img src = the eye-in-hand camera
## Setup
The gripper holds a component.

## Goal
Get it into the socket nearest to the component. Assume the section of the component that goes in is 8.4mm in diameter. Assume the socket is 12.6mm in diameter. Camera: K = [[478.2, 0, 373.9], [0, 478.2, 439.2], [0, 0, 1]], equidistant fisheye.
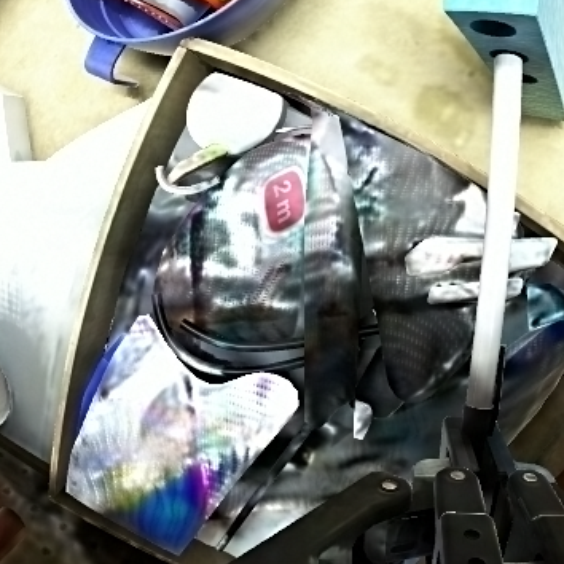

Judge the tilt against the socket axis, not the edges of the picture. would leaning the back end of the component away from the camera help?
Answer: yes

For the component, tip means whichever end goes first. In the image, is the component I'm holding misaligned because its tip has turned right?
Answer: No

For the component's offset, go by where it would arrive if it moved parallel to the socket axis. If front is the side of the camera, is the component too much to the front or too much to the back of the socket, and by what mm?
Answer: Too much to the front, 3.5 mm.

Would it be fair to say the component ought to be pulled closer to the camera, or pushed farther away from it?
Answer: pushed
